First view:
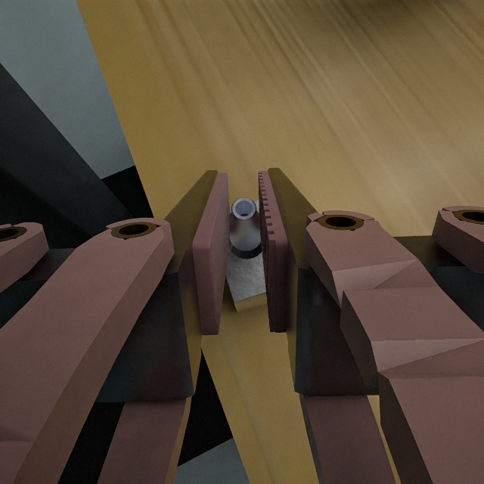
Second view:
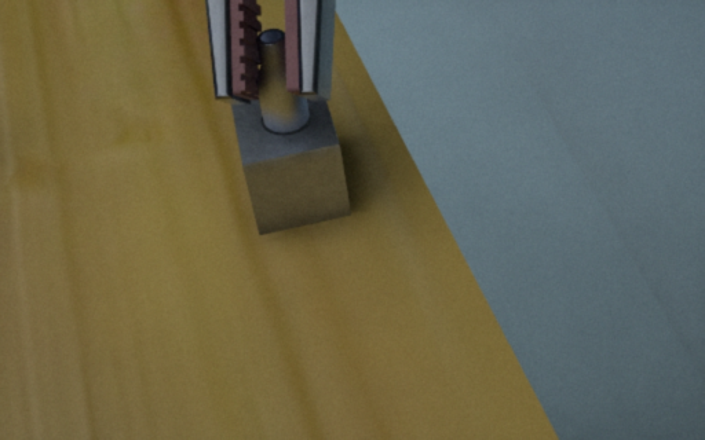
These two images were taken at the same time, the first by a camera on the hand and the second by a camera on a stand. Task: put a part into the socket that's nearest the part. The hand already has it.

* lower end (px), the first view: (245, 235)
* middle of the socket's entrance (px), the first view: (246, 241)
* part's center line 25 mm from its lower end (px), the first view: (243, 208)
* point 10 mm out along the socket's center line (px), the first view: (246, 231)
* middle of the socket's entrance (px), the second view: (287, 117)
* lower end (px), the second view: (286, 118)
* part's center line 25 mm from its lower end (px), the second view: (270, 36)
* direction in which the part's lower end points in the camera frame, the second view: [0.11, 0.73, 0.68]
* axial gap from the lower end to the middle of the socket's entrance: 1.1 mm
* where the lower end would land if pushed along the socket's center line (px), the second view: (287, 122)
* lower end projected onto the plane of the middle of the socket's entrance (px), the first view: (246, 236)
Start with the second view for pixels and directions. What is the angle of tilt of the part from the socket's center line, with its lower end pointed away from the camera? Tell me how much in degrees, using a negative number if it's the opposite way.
-2
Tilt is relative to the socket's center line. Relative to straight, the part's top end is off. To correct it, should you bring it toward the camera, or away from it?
toward
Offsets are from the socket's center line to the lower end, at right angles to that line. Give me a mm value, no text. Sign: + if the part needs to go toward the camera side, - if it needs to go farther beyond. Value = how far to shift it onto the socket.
-1.7
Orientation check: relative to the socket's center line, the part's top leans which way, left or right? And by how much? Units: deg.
0°
